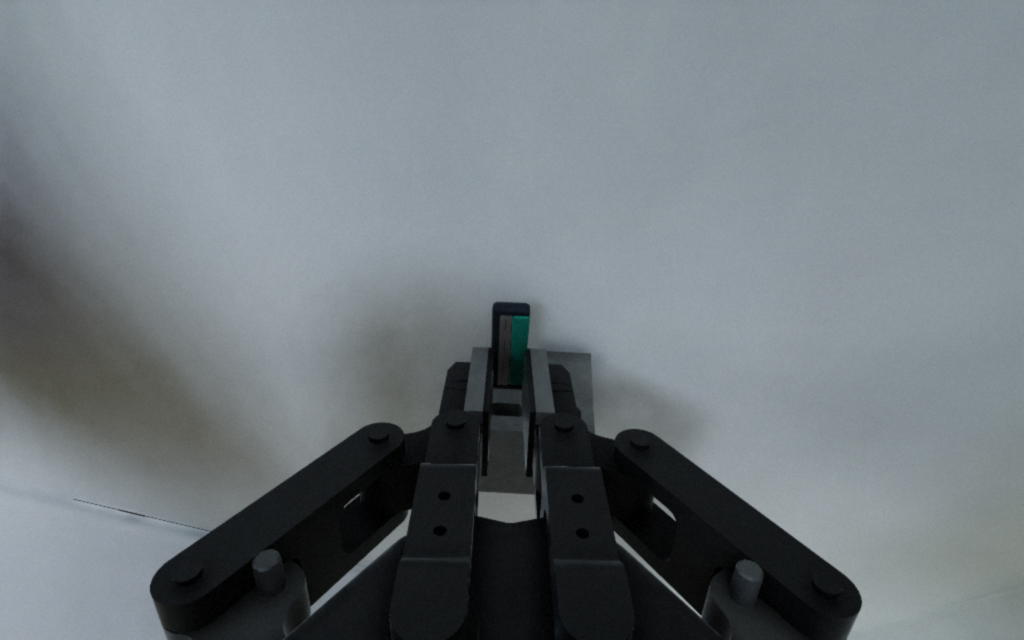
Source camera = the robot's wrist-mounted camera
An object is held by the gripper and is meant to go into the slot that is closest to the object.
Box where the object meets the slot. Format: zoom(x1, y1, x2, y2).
zoom(380, 250, 580, 450)
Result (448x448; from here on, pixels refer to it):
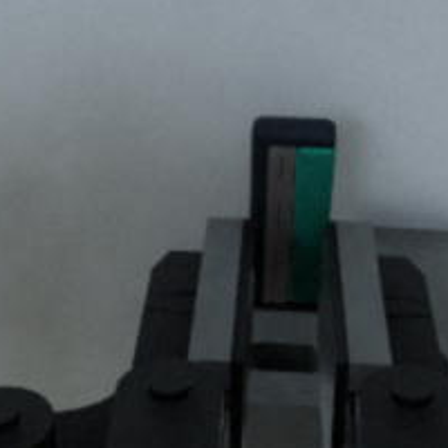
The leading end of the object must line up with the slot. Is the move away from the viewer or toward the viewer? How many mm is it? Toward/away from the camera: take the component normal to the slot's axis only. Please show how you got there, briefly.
Leading end at (284, 299), slot at (282, 357)
Gap along the axis ≈ 21.4 mm
Pushed straight in, it lands at (282, 378)
Its miss has a component of 21.1 px toward the viewer
Scale that way ≈ 5.1 px/mm
Offset = 21.1 / 5.1 = 4.1 mm
Answer: away, 4.1 mm
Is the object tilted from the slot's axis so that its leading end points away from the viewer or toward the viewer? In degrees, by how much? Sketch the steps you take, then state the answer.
Leading end at (284, 299)
30 mm back along its center line: (292, 169)
If it were straight, that would be at (288, 166)
The difference has a component of 2.6 px toward the viewer
At about 5.45 px/mm, that's 2.6 / 5.45 = 0.5 mm
Its tail end leans asin(0.5 / 30) = 1° that way, so its leading end points away from the viewer
Answer: away, 1°
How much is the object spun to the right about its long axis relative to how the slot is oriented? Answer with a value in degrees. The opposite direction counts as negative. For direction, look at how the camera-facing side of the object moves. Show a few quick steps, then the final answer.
Across its leading end, its midline runs from (247, 298) to (321, 301)
Matched to the slot, that would run from (248, 297) to (321, 302)
So it's rolled about 1° to the right
Answer: 1
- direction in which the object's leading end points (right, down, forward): [-0.04, 0.67, 0.74]
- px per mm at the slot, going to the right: 6.0
